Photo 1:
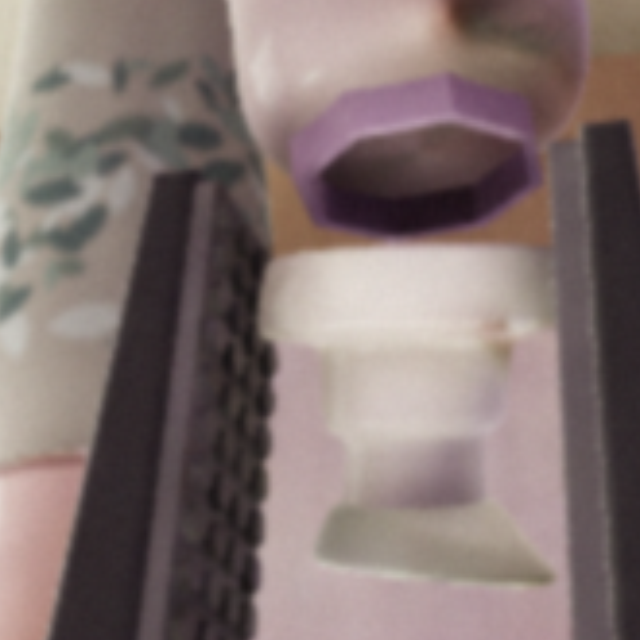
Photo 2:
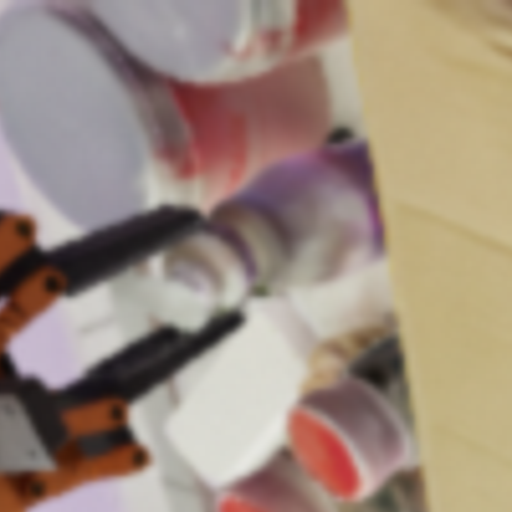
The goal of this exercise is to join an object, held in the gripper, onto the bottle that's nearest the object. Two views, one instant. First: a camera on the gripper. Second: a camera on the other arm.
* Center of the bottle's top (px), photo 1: (422, 184)
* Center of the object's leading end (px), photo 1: (423, 255)
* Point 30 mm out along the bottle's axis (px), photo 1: (457, 476)
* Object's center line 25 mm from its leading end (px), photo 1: (430, 524)
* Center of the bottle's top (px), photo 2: (222, 260)
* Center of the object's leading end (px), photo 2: (207, 268)
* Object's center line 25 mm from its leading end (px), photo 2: (180, 298)
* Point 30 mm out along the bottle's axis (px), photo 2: (164, 284)
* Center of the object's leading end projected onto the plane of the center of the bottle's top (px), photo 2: (222, 262)
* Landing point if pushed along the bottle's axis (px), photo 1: (415, 184)
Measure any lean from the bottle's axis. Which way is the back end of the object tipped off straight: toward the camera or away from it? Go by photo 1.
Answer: The back end is tipped away from the camera.
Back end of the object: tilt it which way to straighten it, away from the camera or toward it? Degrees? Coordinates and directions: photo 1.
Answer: Toward the camera, 20°
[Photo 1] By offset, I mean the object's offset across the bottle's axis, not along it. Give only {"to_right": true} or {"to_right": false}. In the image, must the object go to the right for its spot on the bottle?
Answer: {"to_right": true}
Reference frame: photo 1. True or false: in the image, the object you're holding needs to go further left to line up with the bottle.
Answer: False
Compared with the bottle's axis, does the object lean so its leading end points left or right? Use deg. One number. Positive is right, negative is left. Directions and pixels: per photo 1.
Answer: 5
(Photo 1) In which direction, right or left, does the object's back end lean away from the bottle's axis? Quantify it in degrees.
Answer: Left, 5°
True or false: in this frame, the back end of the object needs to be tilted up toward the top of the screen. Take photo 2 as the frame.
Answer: True
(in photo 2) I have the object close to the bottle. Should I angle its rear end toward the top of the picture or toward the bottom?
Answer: Top
